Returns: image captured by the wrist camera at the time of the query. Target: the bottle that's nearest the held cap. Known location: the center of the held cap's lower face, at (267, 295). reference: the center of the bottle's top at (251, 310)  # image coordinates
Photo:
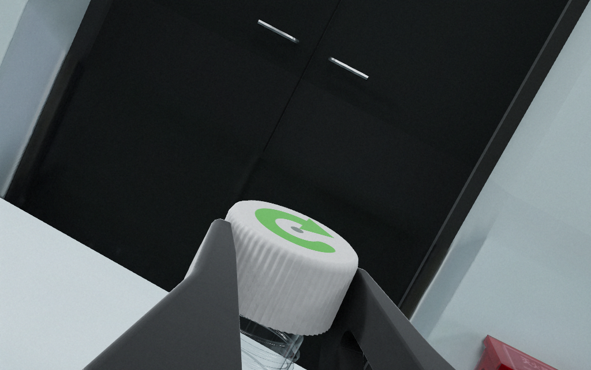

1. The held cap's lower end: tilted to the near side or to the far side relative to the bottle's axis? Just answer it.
far side

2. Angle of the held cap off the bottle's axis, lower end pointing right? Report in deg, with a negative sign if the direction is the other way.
+3.5
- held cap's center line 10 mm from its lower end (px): (284, 257)
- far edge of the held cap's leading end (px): (278, 274)
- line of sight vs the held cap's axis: 68.0°
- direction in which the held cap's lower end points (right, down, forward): [-0.39, 0.89, 0.22]
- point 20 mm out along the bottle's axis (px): (291, 235)

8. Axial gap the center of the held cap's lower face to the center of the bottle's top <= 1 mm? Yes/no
no
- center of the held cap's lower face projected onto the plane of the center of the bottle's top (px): (257, 314)
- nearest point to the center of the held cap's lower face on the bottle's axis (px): (261, 291)
